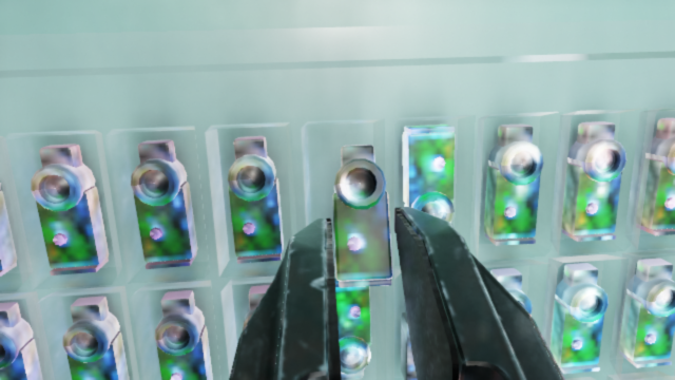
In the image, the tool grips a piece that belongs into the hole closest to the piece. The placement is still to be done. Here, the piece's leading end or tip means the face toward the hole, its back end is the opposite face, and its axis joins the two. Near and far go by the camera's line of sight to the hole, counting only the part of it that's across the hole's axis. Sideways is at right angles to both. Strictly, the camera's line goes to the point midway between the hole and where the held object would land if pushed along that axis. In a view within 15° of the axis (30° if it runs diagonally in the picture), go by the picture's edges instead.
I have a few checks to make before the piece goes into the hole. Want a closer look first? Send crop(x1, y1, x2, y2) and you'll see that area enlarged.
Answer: crop(240, 30, 550, 340)
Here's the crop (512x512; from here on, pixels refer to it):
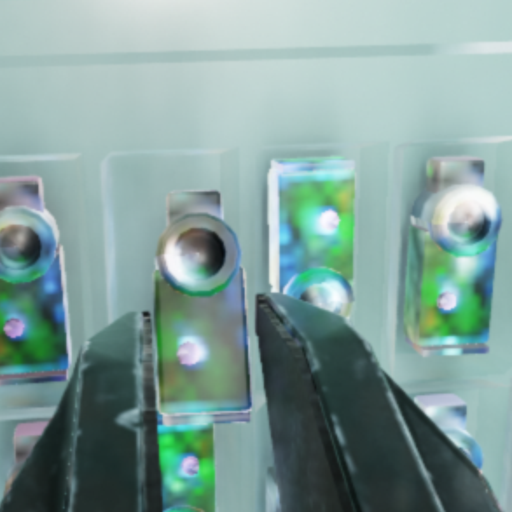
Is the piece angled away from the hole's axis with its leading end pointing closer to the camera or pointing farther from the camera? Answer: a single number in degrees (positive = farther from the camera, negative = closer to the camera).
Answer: 22
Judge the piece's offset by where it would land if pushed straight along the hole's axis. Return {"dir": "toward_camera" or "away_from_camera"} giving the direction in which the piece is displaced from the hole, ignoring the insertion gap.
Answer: {"dir": "away_from_camera"}
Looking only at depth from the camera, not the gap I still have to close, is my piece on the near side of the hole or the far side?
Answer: It's on the far side.
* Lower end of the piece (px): [197, 306]
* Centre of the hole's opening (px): [173, 277]
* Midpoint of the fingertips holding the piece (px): [199, 311]
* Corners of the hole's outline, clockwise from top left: [99, 151], [239, 146], [240, 391], [111, 399]
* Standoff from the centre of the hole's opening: 10.4 mm
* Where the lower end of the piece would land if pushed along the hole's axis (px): [188, 288]
